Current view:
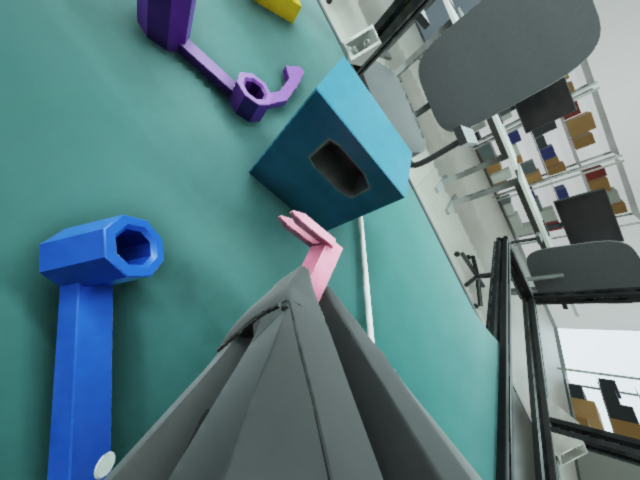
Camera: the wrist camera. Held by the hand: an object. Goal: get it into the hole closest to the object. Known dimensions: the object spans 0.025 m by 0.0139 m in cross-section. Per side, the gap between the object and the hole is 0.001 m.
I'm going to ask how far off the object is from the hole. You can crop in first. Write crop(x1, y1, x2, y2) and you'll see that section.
crop(190, 110, 420, 340)
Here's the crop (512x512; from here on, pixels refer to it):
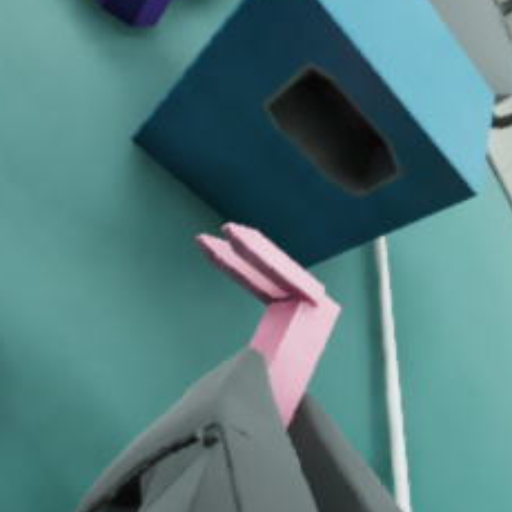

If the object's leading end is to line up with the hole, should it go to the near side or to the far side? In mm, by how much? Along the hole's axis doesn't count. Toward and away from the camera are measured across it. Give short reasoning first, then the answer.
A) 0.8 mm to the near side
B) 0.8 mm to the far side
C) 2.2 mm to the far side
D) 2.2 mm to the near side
Leading end at [273, 269], hole at [335, 138]
Gap along the axis ≈ 34.1 mm
Pushed straight in, it lands at [329, 145]
Its miss has a component of 8.6 px to the far side
Scale that way ≈ 3.98 px/mm
Offset = 8.6 / 3.98 = 2.2 mm
Final answer: D

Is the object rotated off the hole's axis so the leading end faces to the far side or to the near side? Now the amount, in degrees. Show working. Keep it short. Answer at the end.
If it were straight, the object would be seen about 55° from end-on
It's seen about 67° from end-on
Its rear end leans 67 - 55 = 12° to the far side, so its leading end points to the near side
Final answer: 12° to the near side

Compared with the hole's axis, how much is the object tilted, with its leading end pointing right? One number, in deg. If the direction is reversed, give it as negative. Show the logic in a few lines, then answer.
Leading end at [273, 269]
10 mm back along its center line: [246, 319]
If it were straight, that would be at [251, 317]
The difference has a component of 3.6 px left
At about 6.35 px/mm, that's 3.6 / 6.35 = 0.6 mm
Its rear end leans asin(0.6 / 10) = 3° that way, so its leading end points right
Final answer: +3

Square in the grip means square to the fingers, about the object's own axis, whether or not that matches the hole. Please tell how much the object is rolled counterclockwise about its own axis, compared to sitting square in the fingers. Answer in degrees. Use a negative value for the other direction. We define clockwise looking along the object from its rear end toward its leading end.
-2

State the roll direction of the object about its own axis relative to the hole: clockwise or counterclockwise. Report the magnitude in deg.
1° clockwise
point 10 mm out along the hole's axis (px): [321, 169]
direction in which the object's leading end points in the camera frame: [0.42, -0.83, 0.38]
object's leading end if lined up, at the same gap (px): [279, 263]
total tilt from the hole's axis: 12°
